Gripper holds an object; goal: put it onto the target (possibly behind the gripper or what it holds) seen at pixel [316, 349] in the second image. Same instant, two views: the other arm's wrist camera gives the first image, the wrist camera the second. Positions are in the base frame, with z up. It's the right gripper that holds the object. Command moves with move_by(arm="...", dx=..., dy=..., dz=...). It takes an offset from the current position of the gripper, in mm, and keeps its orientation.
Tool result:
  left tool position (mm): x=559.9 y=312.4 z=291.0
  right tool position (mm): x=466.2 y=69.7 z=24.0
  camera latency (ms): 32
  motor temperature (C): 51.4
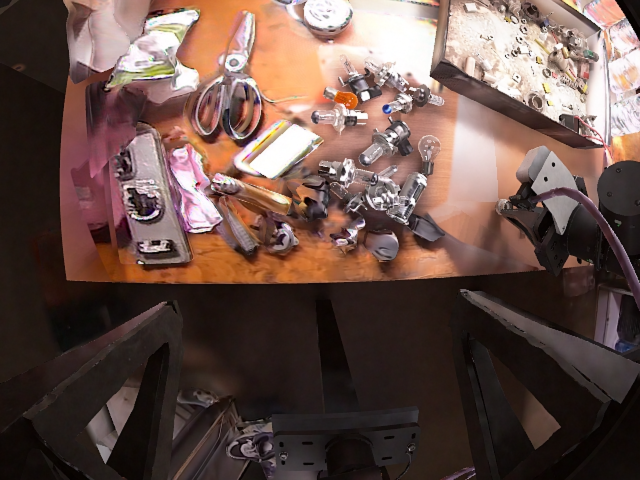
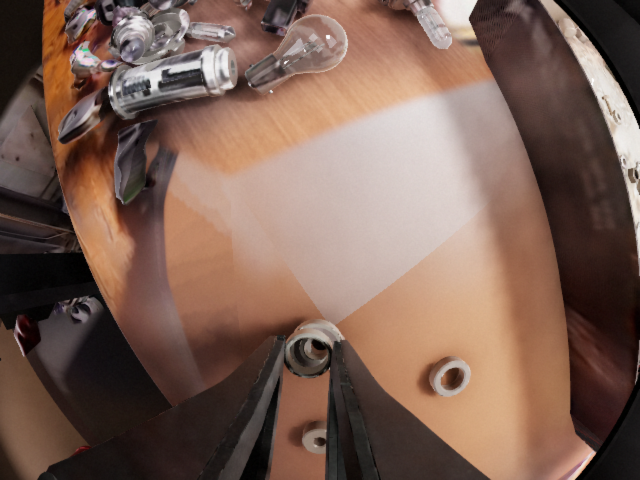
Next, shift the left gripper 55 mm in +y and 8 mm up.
move_by(arm="left", dx=0.0, dy=55.0, dz=8.0)
